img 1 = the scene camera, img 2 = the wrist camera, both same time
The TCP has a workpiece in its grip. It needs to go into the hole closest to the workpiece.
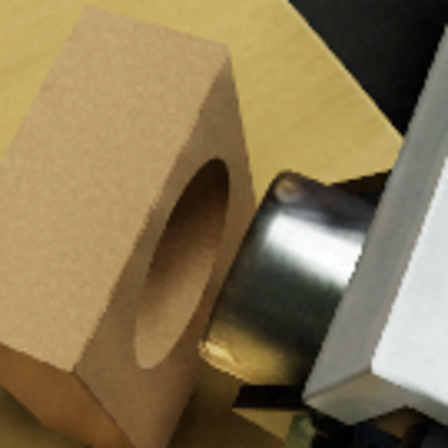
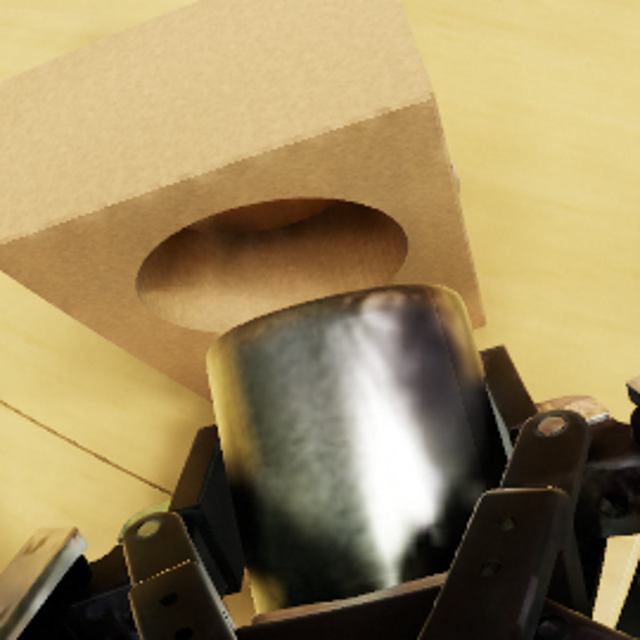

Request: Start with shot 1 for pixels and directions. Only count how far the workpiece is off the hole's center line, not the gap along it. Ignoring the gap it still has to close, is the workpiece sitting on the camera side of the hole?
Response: No
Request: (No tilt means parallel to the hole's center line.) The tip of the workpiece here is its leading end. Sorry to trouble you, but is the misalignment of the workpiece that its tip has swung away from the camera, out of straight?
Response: No
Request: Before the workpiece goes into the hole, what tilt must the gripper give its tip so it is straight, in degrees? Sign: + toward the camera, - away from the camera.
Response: -10°
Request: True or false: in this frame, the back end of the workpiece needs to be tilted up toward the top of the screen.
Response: True
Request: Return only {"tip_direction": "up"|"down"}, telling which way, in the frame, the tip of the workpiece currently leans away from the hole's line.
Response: {"tip_direction": "up"}
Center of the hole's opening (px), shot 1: (185, 264)
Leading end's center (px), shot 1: (238, 260)
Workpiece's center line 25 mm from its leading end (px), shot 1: (321, 298)
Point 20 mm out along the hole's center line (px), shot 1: (254, 289)
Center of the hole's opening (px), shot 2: (274, 275)
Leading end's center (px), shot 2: (333, 322)
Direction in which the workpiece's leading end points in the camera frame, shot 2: [-0.23, -0.92, 0.31]
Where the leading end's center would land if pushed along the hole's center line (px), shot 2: (323, 278)
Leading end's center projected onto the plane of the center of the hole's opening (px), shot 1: (201, 247)
